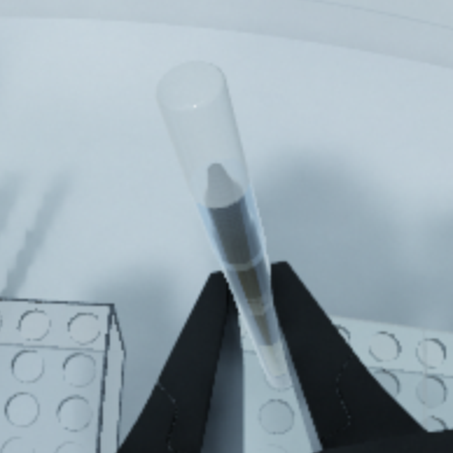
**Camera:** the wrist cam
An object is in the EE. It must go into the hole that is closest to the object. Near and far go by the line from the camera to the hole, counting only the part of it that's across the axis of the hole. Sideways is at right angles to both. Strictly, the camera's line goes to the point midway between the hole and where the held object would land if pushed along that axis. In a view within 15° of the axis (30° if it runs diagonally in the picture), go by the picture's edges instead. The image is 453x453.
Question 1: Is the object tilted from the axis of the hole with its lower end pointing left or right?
right
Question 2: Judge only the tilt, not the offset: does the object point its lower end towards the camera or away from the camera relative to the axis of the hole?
away
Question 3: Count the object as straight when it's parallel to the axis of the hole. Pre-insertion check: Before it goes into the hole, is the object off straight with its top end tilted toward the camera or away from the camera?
Its top end is tilted 7° toward the camera.
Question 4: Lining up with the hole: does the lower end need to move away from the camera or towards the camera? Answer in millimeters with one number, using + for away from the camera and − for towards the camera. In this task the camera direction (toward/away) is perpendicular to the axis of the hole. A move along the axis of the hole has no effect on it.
3.2
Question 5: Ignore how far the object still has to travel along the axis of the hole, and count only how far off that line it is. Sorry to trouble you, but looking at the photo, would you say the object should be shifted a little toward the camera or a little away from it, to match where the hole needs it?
away
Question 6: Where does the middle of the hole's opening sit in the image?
(280,373)
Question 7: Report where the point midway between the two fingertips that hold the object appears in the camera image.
(248,282)
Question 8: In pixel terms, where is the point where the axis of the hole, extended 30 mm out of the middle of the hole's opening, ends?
(293,341)
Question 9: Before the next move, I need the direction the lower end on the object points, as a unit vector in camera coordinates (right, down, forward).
[0.07, 0.42, 0.91]
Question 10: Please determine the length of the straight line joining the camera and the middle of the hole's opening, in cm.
20.1 cm
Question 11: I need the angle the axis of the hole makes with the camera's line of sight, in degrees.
20
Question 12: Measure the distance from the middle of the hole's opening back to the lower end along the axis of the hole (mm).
7.8
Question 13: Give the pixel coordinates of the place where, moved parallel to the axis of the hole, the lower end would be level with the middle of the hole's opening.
(278,382)
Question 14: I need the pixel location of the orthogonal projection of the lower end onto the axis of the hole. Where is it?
(283,366)
